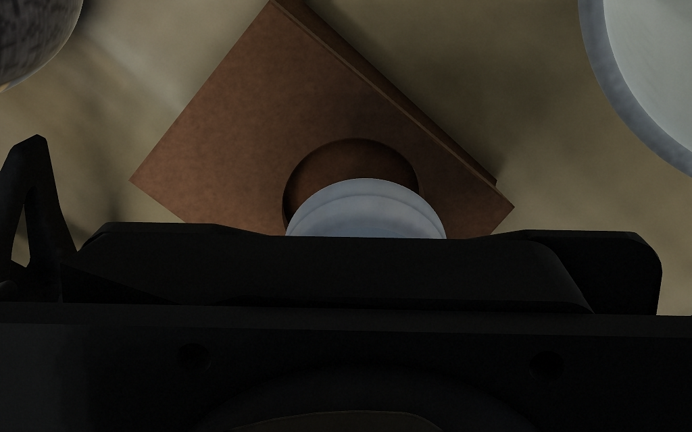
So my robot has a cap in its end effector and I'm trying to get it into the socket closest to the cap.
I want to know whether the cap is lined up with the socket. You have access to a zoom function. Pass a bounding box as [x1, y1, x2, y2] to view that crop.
[200, 20, 560, 380]
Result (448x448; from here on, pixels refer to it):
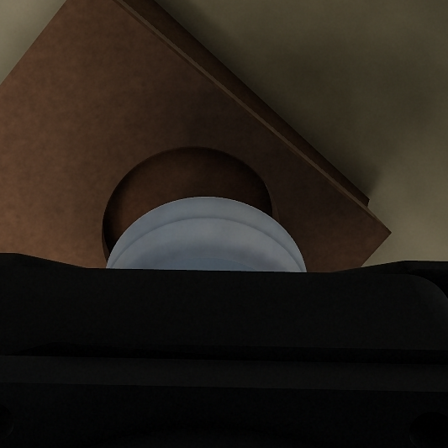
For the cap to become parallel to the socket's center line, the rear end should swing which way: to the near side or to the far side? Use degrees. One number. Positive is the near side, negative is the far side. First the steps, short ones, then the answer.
If it were straight, the cap would be seen about 20° from end-on
It's seen about 29° from end-on
Its rear end leans 29 - 20 = 9° to the far side, so its leading end points to the near side
Answer: +9
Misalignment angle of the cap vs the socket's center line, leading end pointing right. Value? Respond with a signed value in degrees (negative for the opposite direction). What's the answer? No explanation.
+7
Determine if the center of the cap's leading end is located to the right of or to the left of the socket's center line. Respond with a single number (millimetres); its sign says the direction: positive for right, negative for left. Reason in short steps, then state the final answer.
Leading end at (205, 288), socket at (191, 234)
Gap along the axis ≈ 38.2 mm
Pushed straight in, it lands at (192, 235)
Its miss has a component of 1.1 px right
Scale that way ≈ 4.16 px/mm
Offset = 1.1 / 4.16 = 0.3 mm
Answer: +0.3
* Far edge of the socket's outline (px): (211, 315)
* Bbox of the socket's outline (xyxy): [102, 147, 279, 317]
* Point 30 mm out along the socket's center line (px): (200, 274)
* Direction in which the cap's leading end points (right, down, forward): [0.02, -0.45, 0.89]
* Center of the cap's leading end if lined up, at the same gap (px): (204, 286)
